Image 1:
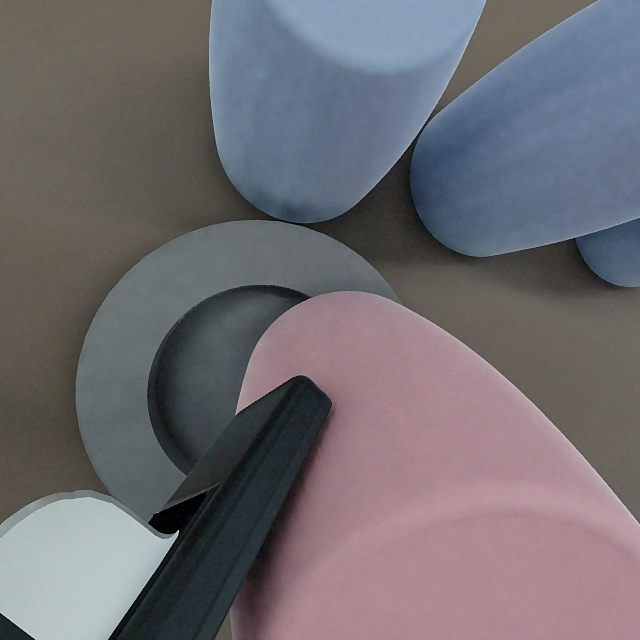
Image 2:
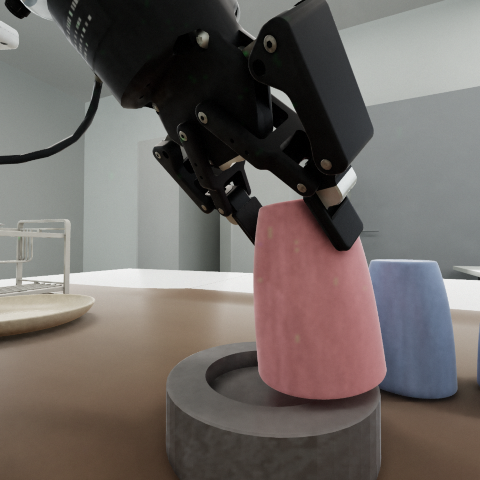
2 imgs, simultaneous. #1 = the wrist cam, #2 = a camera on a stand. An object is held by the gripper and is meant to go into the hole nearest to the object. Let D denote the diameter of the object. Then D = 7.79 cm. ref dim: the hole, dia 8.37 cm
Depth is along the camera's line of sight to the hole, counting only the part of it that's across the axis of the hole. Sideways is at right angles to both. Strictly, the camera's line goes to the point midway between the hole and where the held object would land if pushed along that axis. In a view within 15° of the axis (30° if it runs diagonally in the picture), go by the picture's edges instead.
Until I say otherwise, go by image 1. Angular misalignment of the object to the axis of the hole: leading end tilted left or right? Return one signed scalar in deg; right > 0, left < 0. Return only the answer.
7

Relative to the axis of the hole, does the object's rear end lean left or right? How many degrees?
7° left

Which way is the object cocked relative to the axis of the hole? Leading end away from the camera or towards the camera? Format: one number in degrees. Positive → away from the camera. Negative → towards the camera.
-1
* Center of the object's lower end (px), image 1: [346, 392]
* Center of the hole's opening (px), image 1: [262, 393]
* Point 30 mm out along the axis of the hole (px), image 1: [266, 420]
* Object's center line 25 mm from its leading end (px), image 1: [358, 418]
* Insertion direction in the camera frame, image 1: [-0.18, -0.08, 0.98]
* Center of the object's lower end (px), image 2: [319, 365]
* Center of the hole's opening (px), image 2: [269, 372]
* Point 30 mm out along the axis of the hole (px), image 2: [269, 326]
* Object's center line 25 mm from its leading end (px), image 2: [314, 327]
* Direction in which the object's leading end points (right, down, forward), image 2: [0.12, 0.99, 0.02]
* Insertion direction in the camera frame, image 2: [0.00, 1.00, -0.02]
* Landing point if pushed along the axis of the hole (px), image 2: [319, 376]
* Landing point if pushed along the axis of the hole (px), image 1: [342, 387]
